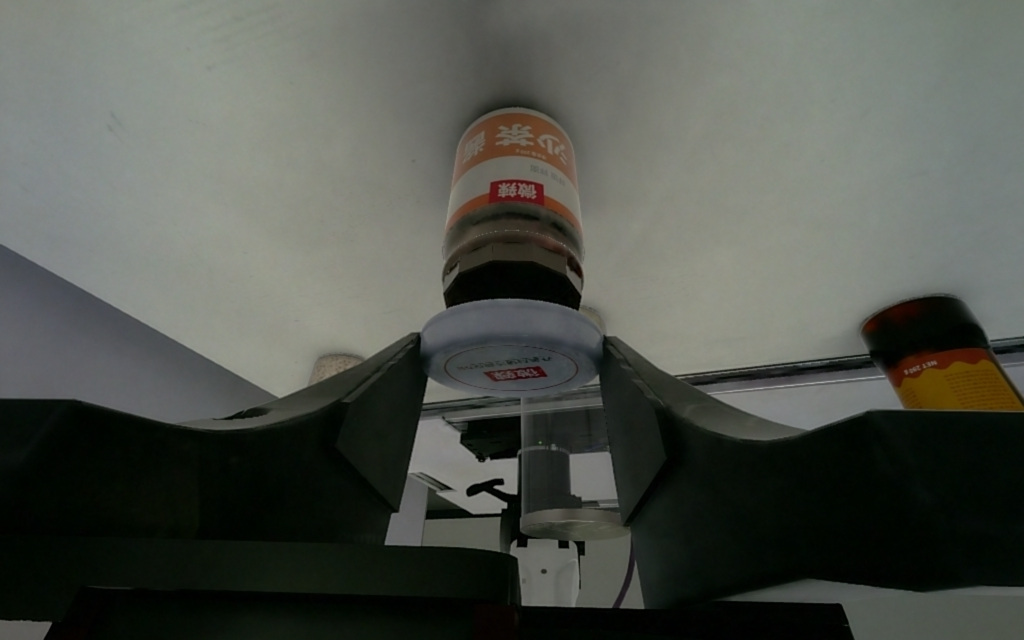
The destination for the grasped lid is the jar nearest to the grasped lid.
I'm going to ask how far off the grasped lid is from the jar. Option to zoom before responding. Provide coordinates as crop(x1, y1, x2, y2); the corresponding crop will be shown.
crop(380, 110, 700, 430)
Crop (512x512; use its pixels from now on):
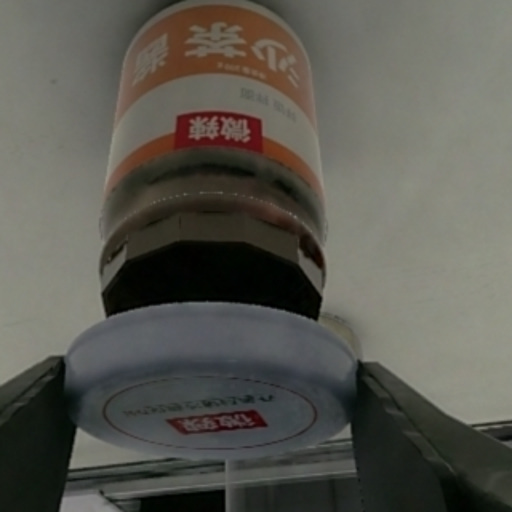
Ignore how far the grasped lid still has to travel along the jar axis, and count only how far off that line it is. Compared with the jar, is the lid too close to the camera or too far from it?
Too close
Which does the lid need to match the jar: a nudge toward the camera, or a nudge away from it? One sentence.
It needs a nudge away from the camera.
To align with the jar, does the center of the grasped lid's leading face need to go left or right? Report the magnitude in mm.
0 mm
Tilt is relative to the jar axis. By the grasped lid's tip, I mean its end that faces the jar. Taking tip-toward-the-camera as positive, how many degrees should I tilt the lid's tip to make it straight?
-8.0 degrees
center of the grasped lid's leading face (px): (210, 370)
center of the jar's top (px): (211, 313)
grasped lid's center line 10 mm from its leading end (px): (210, 414)
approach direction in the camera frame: [0.02, -0.83, 0.56]
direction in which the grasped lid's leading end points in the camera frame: [0.01, -0.90, 0.44]
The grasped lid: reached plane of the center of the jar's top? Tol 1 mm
no
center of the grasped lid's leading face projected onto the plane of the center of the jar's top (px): (212, 285)
